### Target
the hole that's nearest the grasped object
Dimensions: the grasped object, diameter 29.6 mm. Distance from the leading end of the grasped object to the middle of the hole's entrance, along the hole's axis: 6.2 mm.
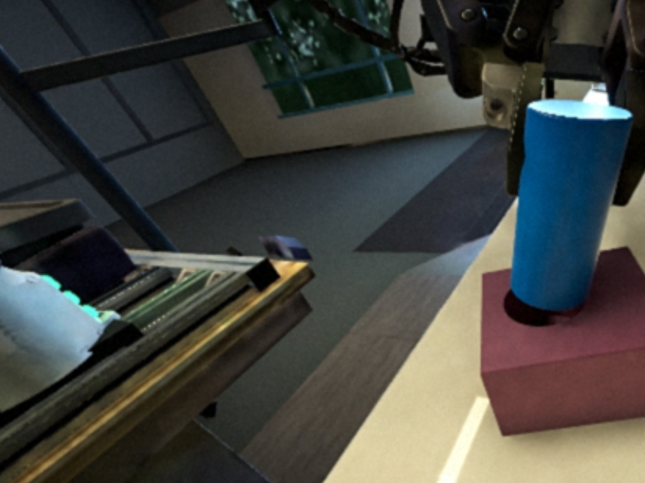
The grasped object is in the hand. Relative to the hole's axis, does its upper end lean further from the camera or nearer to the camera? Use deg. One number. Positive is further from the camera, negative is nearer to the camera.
1
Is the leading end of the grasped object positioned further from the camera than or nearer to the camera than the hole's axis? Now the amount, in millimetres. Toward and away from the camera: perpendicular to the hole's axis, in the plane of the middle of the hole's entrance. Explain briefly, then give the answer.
Lower end at (548, 287), hole at (544, 297)
Gap along the axis ≈ 6.2 mm
Pushed straight in, it lands at (550, 300)
Its miss has a component of 3.2 px nearer to the camera
Scale that way ≈ 1.57 px/mm
Offset = 3.2 / 1.57 = 2.0 mm
Answer: 2.0 mm nearer
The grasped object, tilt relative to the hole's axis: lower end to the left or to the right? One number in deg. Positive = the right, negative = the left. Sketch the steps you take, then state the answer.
Lower end at (548, 287)
50 mm back along its center line: (572, 149)
If it were straight, that would be at (529, 153)
The difference has a component of 44.6 px to the right
At about 3.44 px/mm, that's 44.6 / 3.44 = 13.0 mm
Its upper end leans asin(13.0 / 50) = 15° that way, so its lower end points to the left
Answer: -15
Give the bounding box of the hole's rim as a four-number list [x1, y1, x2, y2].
[503, 273, 587, 326]
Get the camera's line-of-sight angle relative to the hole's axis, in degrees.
52
